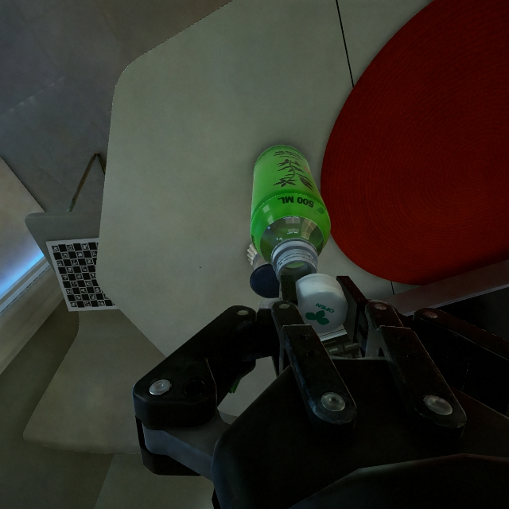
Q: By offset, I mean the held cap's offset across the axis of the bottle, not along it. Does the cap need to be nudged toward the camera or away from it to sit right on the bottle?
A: Away from it
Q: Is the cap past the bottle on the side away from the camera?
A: No
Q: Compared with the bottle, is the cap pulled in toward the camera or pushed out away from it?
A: Pulled in
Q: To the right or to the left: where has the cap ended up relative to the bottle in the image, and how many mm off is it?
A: To the right, 8.7 mm
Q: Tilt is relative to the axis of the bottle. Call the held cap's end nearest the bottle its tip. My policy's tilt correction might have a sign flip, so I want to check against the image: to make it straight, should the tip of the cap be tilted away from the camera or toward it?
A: The tip should be tilted toward the camera.
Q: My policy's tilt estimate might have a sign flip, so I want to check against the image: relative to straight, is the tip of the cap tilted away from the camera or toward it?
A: The tip is tilted away from the camera.
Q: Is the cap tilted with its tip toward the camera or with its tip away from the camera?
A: It's tilted 6° with its tip away from the camera.
